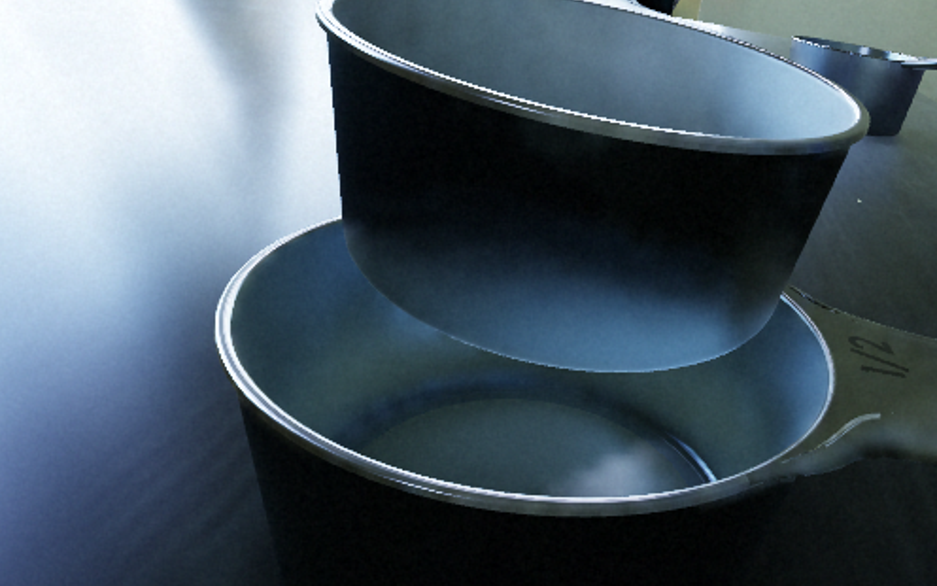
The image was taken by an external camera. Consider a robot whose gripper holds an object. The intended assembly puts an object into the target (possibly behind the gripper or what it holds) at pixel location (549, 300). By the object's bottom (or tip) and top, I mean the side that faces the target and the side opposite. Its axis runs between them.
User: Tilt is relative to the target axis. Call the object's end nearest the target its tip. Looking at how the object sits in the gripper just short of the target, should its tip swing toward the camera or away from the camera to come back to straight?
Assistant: Its tip should swing 5° toward the camera.
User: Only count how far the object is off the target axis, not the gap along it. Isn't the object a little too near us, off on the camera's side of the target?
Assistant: No
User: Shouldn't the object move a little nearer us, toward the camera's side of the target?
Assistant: Yes
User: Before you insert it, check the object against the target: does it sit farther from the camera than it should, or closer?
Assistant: Farther
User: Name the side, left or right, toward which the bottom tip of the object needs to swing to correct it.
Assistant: right
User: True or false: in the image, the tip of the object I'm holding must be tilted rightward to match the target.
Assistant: True
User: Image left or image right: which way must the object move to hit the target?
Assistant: Image left
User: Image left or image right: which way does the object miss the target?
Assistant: Image right
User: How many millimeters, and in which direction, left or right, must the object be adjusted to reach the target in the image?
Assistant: 2 mm, left
